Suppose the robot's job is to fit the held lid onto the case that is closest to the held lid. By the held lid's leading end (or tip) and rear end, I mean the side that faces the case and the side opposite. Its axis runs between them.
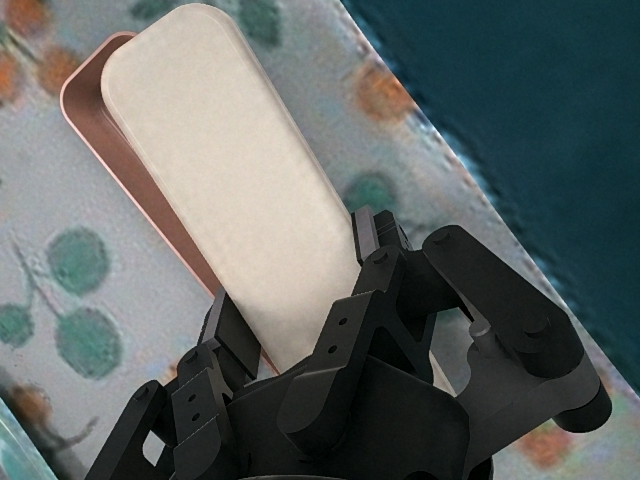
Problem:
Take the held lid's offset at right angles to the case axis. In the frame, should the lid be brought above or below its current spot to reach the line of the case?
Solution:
Above
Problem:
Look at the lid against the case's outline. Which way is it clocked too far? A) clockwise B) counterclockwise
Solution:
A
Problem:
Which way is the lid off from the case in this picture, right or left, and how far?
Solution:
Right, 23 mm
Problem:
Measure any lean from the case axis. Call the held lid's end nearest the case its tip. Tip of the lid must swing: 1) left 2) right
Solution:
2
